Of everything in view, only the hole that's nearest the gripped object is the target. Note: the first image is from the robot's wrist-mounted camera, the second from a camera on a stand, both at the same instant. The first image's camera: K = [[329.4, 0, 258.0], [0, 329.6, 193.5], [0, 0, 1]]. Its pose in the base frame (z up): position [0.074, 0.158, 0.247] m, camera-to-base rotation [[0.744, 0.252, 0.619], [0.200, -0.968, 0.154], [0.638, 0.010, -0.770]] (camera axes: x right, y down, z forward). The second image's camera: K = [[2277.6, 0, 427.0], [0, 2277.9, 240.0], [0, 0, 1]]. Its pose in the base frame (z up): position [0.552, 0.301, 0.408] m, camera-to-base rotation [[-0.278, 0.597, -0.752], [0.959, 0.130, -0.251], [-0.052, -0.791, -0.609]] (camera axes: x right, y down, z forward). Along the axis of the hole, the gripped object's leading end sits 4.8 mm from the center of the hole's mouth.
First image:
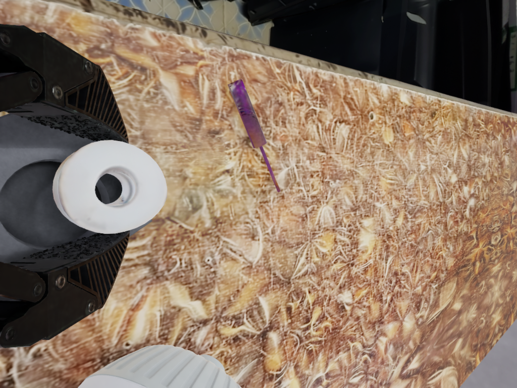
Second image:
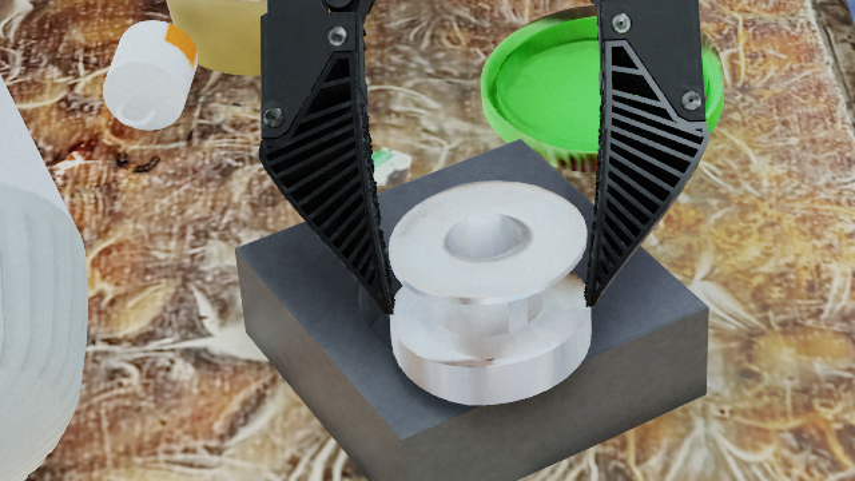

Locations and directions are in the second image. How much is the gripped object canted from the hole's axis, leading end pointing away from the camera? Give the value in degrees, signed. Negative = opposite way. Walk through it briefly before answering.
Leading end at (487, 339)
30 mm back along its center line: (483, 241)
If it were straight, that would be at (483, 246)
The difference has a component of 5.1 px farther from the camera
At about 2.48 px/mm, that's 5.1 / 2.48 = 2.1 mm
Its tail end leans asin(2.1 / 30) = 4° that way, so its leading end points closer to the camera
Final answer: -4

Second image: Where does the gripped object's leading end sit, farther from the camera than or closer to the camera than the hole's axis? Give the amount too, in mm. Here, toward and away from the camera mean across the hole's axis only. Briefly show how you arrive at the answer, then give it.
Leading end at (487, 339), hole at (452, 296)
Gap along the axis ≈ 4.8 mm
Pushed straight in, it lands at (488, 353)
Its miss has a component of 59.0 px closer to the camera
Scale that way ≈ 2.46 px/mm
Offset = 59.0 / 2.46 = 24.0 mm
Final answer: 24.0 mm closer

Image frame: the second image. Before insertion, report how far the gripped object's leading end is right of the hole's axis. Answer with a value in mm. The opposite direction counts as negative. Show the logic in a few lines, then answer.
Leading end at (487, 339), hole at (452, 296)
Gap along the axis ≈ 4.8 mm
Pushed straight in, it lands at (488, 353)
Its miss has a component of 33.0 px right
Scale that way ≈ 3.85 px/mm
Offset = 33.0 / 3.85 = 8.6 mm
Final answer: 8.6
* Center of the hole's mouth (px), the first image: (59, 206)
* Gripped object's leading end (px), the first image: (105, 189)
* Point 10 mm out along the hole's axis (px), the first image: (62, 206)
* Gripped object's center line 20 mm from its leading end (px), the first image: (113, 189)
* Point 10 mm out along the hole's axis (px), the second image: (450, 266)
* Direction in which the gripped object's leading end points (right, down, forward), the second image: [0.05, 0.83, 0.55]
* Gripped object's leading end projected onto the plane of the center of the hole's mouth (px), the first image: (103, 189)
